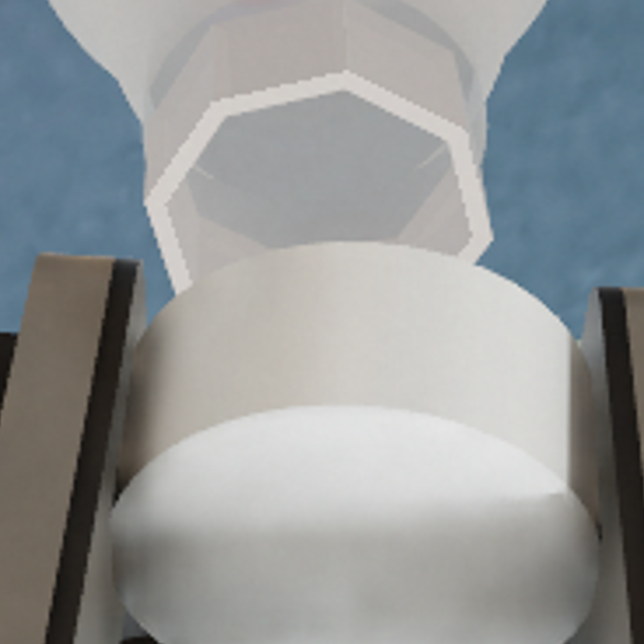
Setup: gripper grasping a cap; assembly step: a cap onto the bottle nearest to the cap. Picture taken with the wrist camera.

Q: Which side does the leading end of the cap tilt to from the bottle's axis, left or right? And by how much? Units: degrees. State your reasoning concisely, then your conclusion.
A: Leading end at [359, 405]
10 mm back along its center line: [353, 527]
If it were straight, that would be at [367, 508]
The difference has a component of 15.2 px left
At about 16.16 px/mm, that's 15.2 / 16.16 = 0.9 mm
Its back end leans asin(0.9 / 10) = 5° that way, so its leading end points right
Final answer: Right, 5°
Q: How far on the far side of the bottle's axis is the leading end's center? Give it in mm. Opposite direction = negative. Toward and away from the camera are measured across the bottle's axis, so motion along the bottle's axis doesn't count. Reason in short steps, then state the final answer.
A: Leading end at [359, 405], bottle at [319, 221]
Gap along the axis ≈ 18.7 mm
Pushed straight on, it lands at [345, 240]
Its miss has a component of 21.3 px to the far side
Scale that way ≈ 11.43 px/mm
Offset = 21.3 / 11.43 = 1.9 mm
Final answer: 1.9
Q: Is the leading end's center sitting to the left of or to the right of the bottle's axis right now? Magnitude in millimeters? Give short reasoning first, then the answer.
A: Leading end at [359, 405], bottle at [319, 221]
Gap along the axis ≈ 18.7 mm
Pushed straight on, it lands at [345, 240]
Its miss has a component of 24.6 px right
Scale that way ≈ 13.95 px/mm
Offset = 24.6 / 13.95 = 1.8 mm
Final answer: Right, 1.8 mm
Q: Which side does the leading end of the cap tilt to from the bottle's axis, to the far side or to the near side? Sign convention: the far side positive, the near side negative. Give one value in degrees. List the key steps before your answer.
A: Leading end at [359, 405]
10 mm back along its center line: [353, 527]
If it were straight, that would be at [367, 508]
The difference has a component of 20.6 px to the far side
At about 12.07 px/mm, that's 20.6 / 12.07 = 1.7 mm
Its back end leans asin(1.7 / 10) = 10° that way, so its leading end points to the near side
Final answer: -10
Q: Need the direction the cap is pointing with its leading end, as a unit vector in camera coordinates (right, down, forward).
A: [0.07, -0.71, 0.70]
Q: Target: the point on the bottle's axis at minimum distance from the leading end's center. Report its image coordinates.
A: [330, 385]
